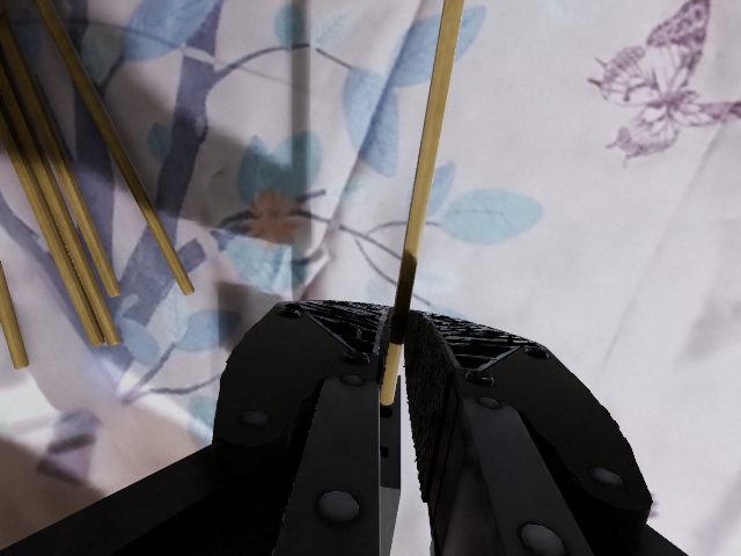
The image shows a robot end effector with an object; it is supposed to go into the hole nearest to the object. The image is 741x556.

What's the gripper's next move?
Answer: Tilt the object's rear end 6 deg towards the camera, pivoting on its leading end. Shift the object 3.3 mm towards the camera. Then guide it straight in.

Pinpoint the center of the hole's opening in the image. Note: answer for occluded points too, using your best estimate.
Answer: (383, 411)

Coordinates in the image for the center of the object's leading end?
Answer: (385, 402)

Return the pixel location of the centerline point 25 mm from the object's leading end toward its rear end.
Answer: (396, 336)

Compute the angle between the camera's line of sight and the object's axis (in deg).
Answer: 61

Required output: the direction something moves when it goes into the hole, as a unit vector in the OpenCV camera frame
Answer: [-0.12, 0.94, 0.31]

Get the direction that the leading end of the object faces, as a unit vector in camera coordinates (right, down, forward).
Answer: [-0.15, 0.97, 0.21]

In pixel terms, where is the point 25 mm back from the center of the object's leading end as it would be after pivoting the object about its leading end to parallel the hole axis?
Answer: (394, 339)

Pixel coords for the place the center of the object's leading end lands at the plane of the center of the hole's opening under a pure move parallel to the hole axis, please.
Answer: (384, 406)
